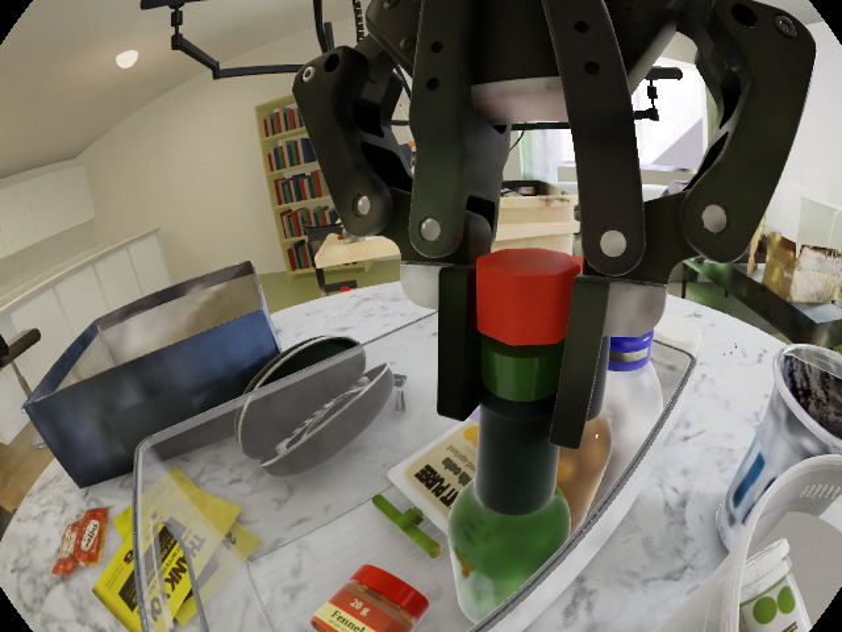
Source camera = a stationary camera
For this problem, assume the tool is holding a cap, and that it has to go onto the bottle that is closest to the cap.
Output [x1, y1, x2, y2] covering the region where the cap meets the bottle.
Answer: [440, 210, 600, 370]
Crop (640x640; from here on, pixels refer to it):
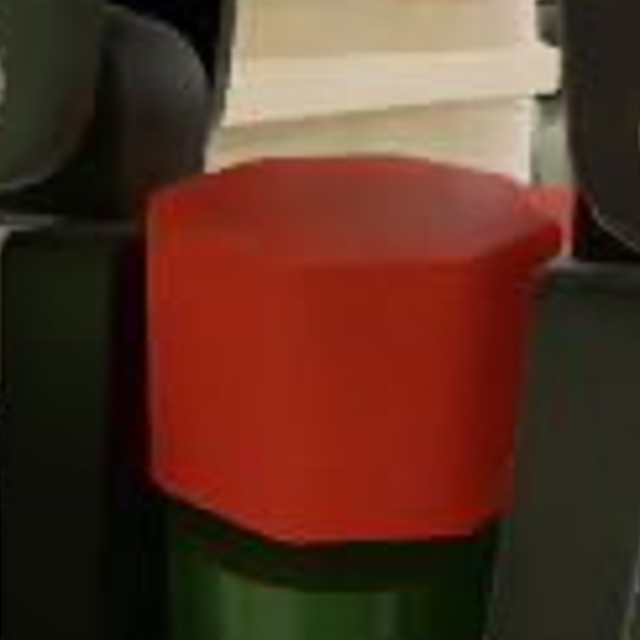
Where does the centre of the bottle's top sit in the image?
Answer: (336, 498)
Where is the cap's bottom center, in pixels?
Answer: (349, 442)
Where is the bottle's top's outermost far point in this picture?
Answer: (338, 420)
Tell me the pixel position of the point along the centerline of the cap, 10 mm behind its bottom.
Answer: (350, 279)
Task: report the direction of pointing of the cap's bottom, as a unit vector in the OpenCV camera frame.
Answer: [0.11, 0.90, 0.42]
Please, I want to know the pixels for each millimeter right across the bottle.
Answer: 16.9
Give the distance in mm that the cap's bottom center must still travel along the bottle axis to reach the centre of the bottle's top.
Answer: 2.9 mm
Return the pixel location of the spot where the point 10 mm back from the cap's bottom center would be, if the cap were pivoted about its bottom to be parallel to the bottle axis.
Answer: (350, 280)
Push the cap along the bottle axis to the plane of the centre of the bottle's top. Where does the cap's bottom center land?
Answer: (348, 485)
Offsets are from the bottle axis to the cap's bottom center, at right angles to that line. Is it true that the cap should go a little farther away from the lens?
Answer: No
